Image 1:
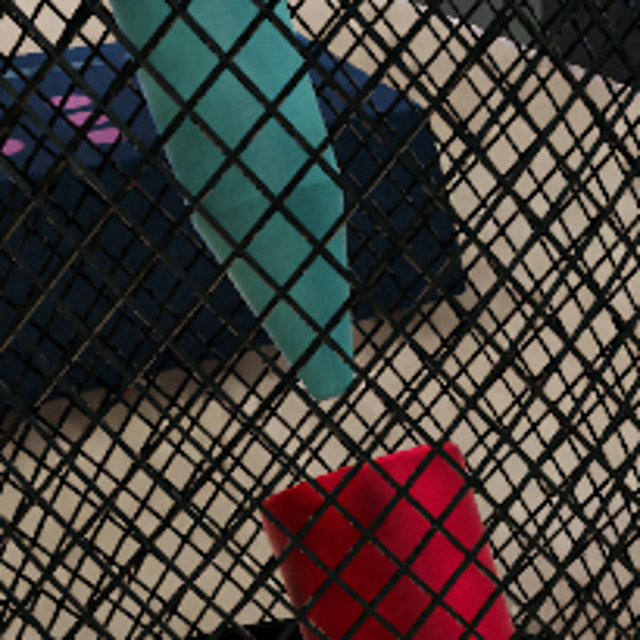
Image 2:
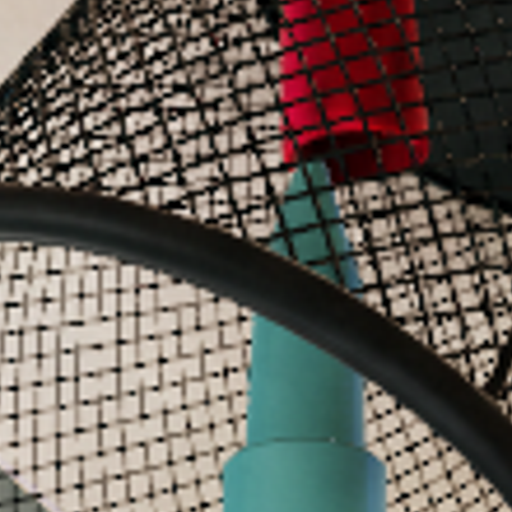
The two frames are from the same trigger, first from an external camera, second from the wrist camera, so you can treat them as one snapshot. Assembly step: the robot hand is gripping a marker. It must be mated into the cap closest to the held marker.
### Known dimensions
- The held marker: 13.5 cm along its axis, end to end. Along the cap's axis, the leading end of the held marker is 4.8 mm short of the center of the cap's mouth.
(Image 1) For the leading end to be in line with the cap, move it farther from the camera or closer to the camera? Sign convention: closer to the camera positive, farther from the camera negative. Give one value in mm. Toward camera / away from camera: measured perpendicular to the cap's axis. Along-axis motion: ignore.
-10.9
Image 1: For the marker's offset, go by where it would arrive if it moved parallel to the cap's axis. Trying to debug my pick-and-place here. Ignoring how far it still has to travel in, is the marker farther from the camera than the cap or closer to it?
Closer
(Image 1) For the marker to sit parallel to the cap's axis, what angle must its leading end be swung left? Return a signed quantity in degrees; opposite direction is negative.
0.8
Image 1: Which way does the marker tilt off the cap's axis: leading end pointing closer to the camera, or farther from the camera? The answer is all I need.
Farther
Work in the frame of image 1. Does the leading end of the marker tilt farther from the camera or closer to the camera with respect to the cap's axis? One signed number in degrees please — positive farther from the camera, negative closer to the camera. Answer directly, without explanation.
9.0
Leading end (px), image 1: [335, 397]
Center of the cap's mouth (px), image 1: [358, 472]
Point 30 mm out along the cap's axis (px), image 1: [242, 121]
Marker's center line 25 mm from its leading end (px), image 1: [222, 70]
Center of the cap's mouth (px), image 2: [355, 156]
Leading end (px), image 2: [310, 163]
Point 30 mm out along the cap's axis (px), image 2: [370, 411]
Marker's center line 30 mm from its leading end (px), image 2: [306, 419]
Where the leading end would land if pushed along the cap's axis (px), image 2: [308, 122]
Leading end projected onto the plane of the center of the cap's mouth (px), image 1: [356, 458]
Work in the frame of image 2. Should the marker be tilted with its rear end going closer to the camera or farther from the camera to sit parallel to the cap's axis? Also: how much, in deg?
Farther, 8.5°
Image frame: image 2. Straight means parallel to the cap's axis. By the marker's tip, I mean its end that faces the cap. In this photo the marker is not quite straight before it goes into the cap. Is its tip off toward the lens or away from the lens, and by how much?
Away from the lens, 8.5°
